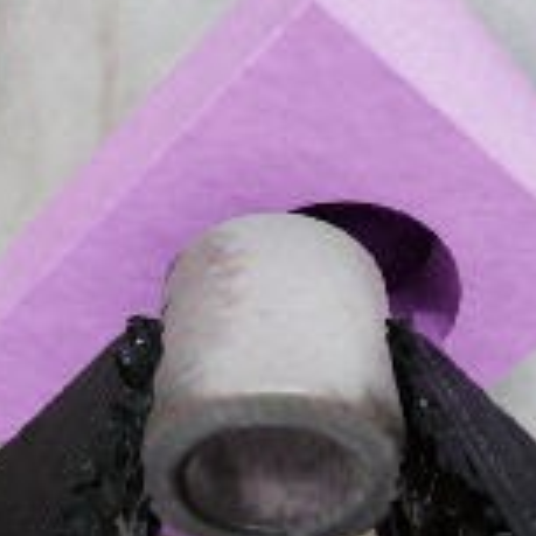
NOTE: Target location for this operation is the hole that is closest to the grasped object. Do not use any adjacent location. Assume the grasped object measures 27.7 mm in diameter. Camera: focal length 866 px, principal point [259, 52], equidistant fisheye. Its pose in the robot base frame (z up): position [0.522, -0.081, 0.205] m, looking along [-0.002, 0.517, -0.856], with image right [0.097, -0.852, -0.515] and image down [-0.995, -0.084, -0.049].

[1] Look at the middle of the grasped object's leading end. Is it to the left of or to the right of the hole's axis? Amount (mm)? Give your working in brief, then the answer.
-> Leading end at [273, 300], hole at [337, 306]
Gap along the axis ≈ 1.1 mm
Pushed straight in, it lands at [273, 295]
Its miss has a component of 62.7 px to the left
Scale that way ≈ 7.94 px/mm
Offset = 62.7 / 7.94 = 7.9 mm
Answer: 7.9 mm left
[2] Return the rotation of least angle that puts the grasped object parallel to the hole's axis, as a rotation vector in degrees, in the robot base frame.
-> [0, 1, 0]
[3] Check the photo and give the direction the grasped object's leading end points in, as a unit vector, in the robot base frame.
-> [0.40, 0.50, -0.77]
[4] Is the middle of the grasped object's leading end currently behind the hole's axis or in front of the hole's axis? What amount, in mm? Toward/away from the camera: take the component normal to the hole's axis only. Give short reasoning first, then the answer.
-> Leading end at [273, 300], hole at [337, 306]
Gap along the axis ≈ 1.1 mm
Pushed straight in, it lands at [273, 295]
Its miss has a component of 15.0 px toward the viewer
Scale that way ≈ 6.07 px/mm
Offset = 15.0 / 6.07 = 2.5 mm
Answer: 2.5 mm in front
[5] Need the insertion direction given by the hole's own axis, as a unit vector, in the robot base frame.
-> [0.38, 0.50, -0.78]
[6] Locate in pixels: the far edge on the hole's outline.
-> [339, 394]
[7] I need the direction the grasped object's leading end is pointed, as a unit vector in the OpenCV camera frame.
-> [0.01, -0.40, 0.92]
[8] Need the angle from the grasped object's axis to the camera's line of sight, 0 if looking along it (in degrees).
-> 40
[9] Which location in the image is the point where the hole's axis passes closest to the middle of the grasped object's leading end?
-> [337, 311]
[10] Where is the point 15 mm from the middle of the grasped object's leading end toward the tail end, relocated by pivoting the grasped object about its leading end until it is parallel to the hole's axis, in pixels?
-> [274, 384]
